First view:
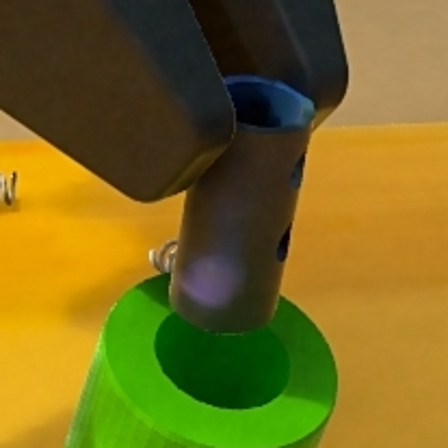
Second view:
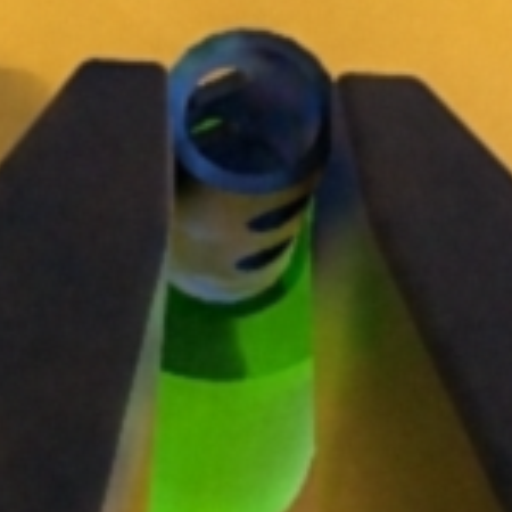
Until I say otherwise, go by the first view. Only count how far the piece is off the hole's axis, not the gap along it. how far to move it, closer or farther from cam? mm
closer, 1 mm
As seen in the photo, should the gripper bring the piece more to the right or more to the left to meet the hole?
It should bring it more to the right.
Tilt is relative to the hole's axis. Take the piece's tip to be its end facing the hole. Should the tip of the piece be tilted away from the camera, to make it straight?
Yes
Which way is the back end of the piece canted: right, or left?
It's canted left.
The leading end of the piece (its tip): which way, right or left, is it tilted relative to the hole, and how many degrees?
Right, 8°
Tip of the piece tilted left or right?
Right
